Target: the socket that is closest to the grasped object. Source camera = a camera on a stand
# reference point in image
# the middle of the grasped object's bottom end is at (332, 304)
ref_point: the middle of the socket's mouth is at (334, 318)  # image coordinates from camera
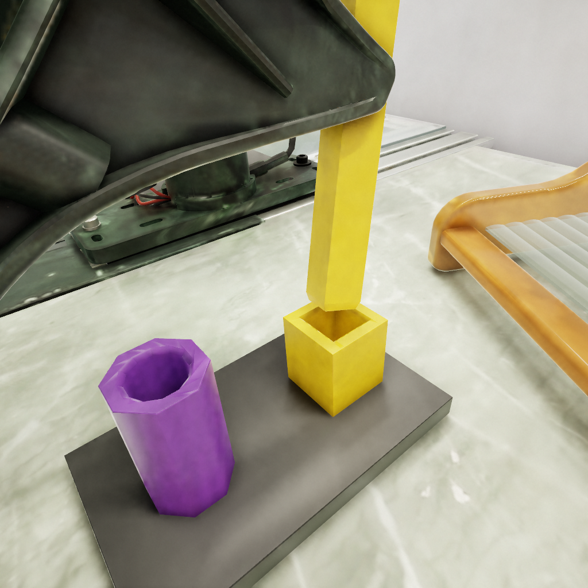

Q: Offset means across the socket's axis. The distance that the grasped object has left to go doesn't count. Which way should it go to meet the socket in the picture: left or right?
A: Right
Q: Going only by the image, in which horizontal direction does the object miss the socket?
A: Leftward
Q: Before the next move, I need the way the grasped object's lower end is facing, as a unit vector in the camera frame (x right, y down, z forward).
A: [-0.08, 0.95, 0.29]
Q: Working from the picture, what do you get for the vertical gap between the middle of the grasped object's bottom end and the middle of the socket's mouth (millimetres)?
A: 4
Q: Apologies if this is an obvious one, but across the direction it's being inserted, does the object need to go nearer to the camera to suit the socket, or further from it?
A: nearer
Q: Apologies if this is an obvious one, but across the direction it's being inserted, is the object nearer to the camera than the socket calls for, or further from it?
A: further
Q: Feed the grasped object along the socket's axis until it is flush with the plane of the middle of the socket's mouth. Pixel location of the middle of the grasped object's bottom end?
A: (332, 314)
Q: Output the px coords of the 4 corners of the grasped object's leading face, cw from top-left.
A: (306, 300), (338, 297), (358, 309), (324, 312)
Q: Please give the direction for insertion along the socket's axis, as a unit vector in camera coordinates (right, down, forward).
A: [0.06, 0.82, 0.57]
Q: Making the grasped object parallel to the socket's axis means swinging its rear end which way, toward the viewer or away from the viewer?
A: Toward
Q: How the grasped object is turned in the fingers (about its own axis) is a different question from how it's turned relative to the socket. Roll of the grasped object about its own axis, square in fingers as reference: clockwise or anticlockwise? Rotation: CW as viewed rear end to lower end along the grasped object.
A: Clockwise
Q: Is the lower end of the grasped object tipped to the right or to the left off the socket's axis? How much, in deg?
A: 6° left
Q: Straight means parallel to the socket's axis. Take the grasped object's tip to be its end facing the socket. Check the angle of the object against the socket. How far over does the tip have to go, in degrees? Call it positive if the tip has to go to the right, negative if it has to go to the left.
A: +6°
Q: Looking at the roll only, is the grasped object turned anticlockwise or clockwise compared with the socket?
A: Clockwise
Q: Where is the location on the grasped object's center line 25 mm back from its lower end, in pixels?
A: (339, 232)
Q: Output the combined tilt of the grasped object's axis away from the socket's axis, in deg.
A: 20
